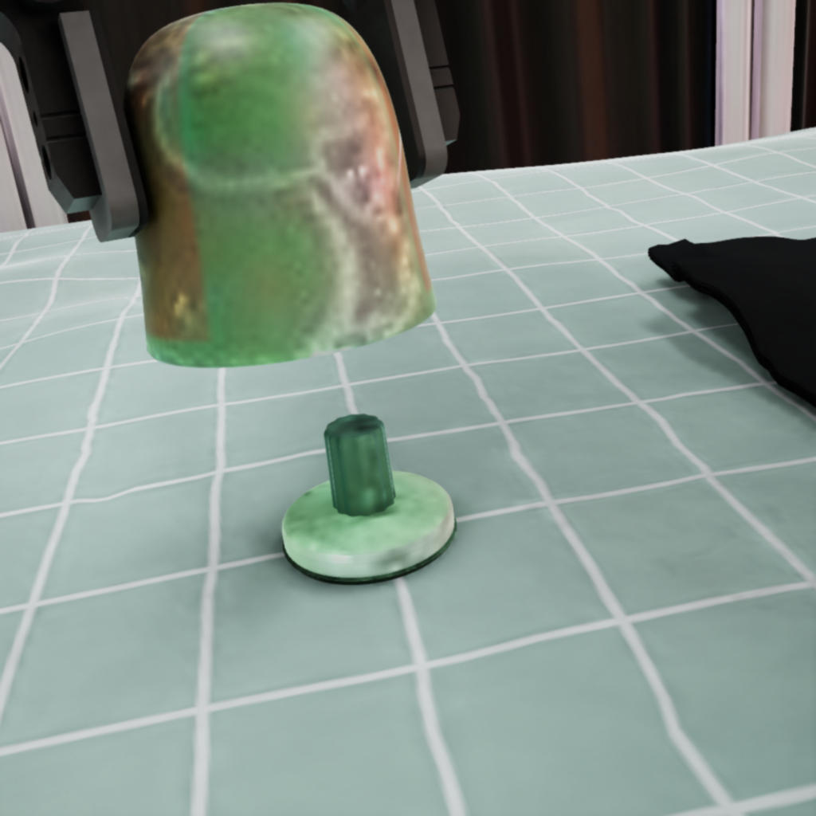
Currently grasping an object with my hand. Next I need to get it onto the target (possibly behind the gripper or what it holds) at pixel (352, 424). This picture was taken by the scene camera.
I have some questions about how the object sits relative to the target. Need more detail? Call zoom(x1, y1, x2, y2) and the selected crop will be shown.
zoom(110, 20, 600, 510)
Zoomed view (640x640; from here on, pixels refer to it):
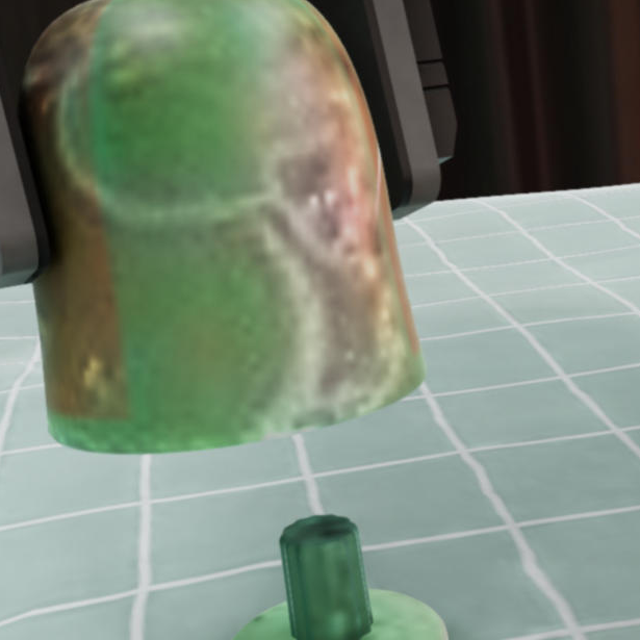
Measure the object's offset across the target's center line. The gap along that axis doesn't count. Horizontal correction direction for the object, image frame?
right
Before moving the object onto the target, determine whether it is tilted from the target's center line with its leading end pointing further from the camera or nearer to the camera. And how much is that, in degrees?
nearer, 6°
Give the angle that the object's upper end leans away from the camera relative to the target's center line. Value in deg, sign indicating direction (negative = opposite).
6
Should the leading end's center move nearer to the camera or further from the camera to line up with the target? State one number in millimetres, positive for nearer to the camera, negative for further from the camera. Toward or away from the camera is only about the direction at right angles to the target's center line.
3.3
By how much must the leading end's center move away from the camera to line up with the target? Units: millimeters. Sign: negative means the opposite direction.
-3.3
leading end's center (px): (240, 401)
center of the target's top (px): (317, 528)
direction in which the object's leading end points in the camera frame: [0.13, 0.95, 0.30]
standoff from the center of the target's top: 22.5 mm
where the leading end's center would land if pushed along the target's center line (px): (261, 528)
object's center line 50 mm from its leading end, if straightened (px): (186, 77)
